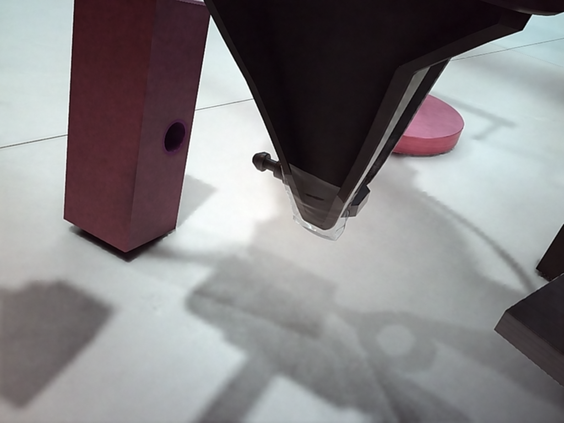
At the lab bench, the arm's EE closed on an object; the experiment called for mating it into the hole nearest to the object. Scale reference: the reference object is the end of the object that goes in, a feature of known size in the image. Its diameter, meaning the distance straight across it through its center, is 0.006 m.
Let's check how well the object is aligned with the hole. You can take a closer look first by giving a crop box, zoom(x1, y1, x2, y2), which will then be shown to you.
zoom(140, 30, 320, 210)
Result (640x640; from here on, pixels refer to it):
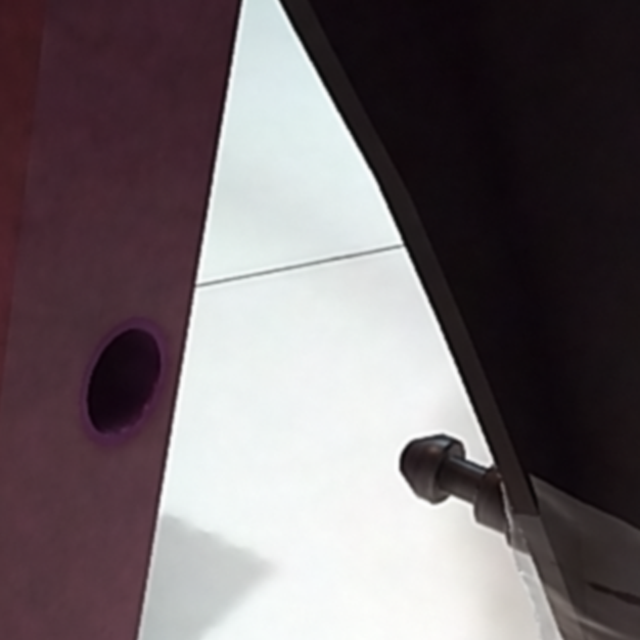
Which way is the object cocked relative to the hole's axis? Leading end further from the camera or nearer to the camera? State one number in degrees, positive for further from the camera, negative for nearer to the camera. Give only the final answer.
1
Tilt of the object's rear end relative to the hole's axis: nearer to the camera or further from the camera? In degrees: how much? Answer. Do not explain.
1° nearer
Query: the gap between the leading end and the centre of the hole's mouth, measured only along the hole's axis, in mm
28
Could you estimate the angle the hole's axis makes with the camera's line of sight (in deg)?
56
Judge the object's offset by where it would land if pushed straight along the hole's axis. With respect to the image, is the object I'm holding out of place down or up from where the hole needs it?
up
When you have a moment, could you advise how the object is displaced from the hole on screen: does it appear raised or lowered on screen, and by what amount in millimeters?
Raised, 3 mm
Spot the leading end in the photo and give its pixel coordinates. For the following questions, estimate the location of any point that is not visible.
x=406, y=455
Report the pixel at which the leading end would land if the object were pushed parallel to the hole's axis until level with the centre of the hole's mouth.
x=153, y=352
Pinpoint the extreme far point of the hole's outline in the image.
x=154, y=394
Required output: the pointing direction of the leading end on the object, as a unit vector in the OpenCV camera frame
[-0.86, -0.39, 0.33]
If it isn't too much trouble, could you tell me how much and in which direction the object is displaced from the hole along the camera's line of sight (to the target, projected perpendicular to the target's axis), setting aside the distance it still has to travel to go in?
2 mm away from the camera
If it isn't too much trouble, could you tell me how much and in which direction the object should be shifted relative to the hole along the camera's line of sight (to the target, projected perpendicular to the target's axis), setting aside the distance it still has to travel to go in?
2 mm toward the camera
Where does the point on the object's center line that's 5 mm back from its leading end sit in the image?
x=455, y=476
